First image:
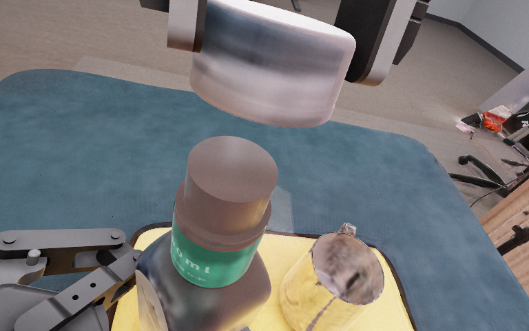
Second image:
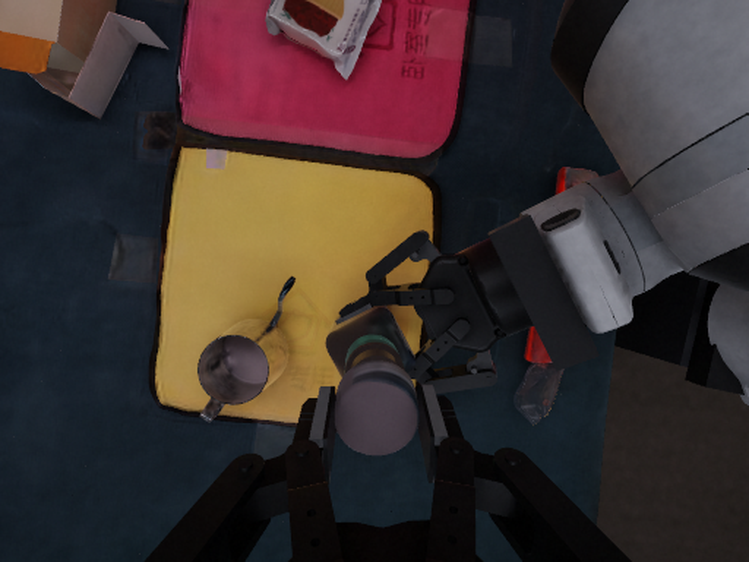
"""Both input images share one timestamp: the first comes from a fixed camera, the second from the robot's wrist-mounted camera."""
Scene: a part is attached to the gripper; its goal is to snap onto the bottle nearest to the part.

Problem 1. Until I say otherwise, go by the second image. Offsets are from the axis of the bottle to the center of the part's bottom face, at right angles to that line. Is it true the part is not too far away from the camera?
Yes

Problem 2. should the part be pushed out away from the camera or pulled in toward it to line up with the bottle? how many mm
pushed out away from the camera, 2 mm

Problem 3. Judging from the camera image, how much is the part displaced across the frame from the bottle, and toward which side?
1 mm toward the left

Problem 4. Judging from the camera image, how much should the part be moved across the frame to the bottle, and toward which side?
1 mm toward the right

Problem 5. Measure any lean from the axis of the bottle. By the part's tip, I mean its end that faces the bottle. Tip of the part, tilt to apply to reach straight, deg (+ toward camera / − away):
-11°

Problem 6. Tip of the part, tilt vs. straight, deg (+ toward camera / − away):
11°

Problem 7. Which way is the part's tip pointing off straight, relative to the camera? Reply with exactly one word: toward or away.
toward

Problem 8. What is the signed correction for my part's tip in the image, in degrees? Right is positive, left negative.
-3°

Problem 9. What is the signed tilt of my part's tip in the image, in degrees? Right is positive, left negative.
3°
